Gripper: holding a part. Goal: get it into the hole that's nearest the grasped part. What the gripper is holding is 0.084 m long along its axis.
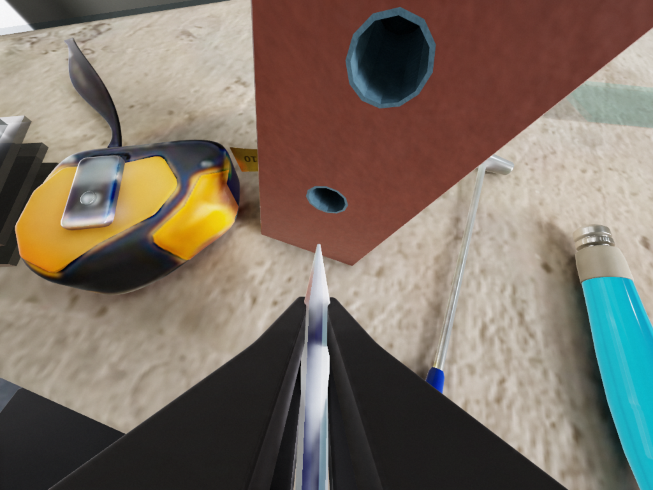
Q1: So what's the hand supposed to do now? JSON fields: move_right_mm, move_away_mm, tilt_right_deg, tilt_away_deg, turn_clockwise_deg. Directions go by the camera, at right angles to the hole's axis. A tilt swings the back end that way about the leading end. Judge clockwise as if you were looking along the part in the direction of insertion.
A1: {"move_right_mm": -1.8, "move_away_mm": -1.4, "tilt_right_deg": -15, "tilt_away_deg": -5, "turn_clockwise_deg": 0}
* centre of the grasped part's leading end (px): [318, 244]
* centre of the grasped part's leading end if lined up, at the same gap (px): [313, 240]
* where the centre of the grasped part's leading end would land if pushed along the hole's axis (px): [331, 204]
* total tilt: 16°
